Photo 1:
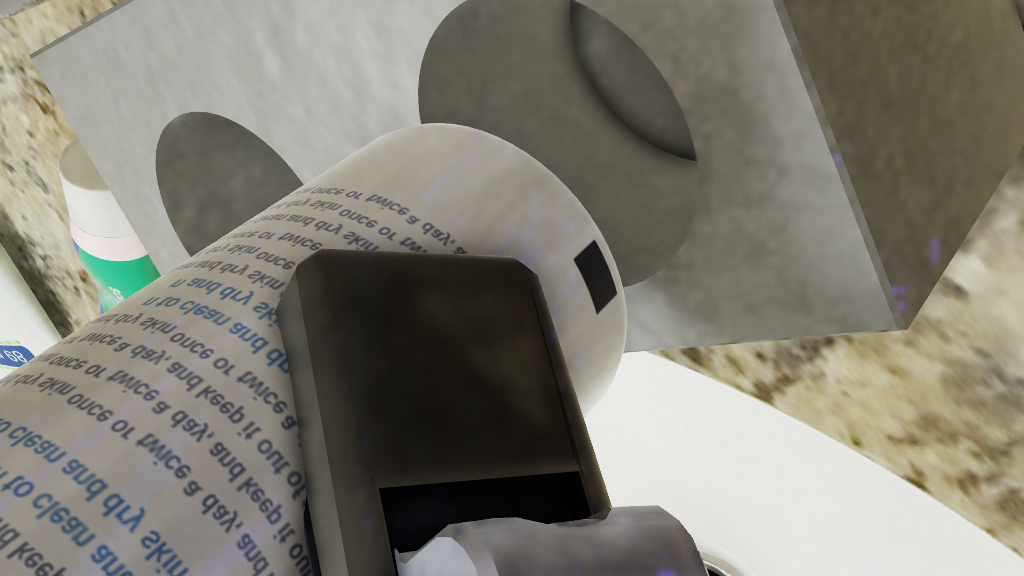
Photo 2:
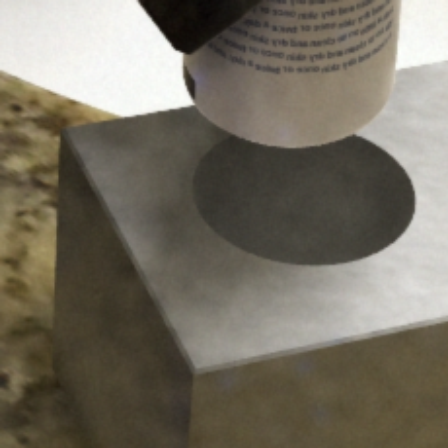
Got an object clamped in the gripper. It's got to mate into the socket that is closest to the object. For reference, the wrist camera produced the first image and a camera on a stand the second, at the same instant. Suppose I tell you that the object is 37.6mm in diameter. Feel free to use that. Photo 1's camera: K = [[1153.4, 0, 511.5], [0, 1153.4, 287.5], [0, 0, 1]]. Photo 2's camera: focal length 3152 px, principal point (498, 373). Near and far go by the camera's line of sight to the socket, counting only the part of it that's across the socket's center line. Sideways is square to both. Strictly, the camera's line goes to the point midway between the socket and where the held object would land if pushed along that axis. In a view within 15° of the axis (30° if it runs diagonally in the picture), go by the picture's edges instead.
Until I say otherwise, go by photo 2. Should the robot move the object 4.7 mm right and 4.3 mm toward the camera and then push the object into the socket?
Not yet. Tilt the object's rear end 2.6° away from the camera, pivoting on its leading end. Then make that move, and guide it straight in.
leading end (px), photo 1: (489, 269)
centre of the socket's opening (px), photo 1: (549, 148)
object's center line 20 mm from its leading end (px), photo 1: (379, 364)
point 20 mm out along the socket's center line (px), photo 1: (451, 226)
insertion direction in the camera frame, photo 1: [0.56, -0.51, 0.65]
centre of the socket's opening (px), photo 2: (304, 192)
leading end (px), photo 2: (288, 87)
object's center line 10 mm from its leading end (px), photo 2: (290, 43)
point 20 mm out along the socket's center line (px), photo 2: (313, 105)
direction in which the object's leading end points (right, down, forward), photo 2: [-0.09, 0.71, 0.70]
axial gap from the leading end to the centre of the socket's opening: 20.0 mm
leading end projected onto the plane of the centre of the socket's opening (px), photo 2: (279, 175)
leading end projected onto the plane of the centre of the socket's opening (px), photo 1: (583, 187)
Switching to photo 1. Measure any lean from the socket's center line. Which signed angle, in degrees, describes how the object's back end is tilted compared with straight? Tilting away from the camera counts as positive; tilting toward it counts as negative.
-3.2°
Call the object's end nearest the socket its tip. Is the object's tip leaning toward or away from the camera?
It's leaning away from the camera.
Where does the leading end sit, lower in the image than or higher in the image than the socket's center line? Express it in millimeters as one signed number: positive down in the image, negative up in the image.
6.4
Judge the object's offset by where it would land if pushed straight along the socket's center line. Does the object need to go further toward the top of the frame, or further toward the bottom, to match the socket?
Further toward the top
